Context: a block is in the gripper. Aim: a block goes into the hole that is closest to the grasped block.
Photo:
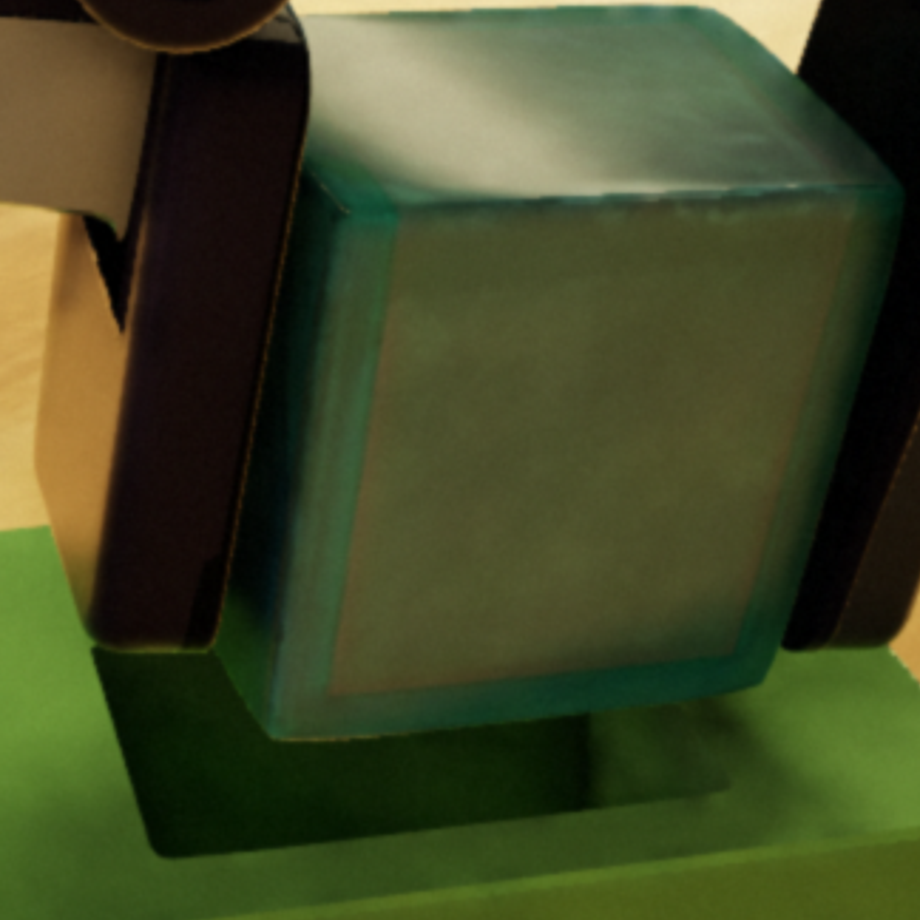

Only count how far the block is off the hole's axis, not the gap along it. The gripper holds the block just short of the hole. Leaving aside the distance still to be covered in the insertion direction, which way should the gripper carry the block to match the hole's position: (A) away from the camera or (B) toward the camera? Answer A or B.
B

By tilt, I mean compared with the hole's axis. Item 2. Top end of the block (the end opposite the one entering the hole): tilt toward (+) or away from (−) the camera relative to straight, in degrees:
7°

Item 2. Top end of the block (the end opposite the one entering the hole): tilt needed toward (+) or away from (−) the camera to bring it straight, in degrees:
-7°

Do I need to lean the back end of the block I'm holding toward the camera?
No.

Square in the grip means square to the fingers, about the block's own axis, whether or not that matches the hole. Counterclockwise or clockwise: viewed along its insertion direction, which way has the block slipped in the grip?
It has slipped counterclockwise in the grip.

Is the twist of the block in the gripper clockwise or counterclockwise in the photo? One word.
counterclockwise

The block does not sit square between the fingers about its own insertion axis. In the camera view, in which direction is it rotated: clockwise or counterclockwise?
Counterclockwise

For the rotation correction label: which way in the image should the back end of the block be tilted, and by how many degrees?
Left, 9°

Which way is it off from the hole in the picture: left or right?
Right

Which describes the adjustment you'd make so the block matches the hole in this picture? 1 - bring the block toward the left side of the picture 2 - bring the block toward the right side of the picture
1

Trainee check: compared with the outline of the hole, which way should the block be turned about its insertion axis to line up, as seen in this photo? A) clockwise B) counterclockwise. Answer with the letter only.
A

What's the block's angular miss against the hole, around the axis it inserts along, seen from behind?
9 degrees counterclockwise

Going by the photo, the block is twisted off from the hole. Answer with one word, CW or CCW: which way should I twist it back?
CW
